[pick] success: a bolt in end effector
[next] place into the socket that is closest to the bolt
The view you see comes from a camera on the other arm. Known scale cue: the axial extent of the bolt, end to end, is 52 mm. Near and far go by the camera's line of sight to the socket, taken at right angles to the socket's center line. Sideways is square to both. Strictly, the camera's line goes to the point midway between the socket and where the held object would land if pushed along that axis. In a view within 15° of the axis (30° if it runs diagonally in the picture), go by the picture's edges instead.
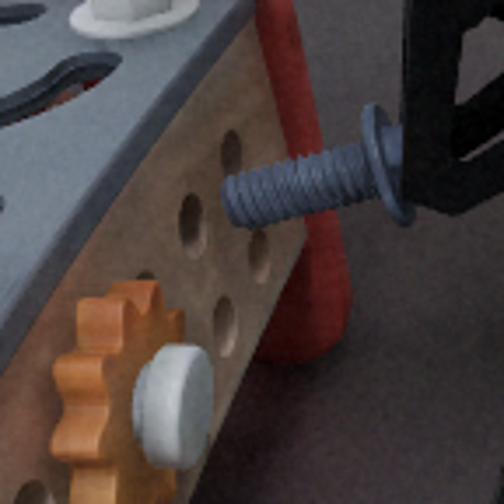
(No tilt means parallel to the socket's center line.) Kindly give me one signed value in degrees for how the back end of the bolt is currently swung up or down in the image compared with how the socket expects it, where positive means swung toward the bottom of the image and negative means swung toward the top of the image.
-13°
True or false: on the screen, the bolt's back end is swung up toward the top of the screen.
True
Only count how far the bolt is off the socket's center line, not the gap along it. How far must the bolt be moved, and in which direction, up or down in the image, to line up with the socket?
5.3 mm down
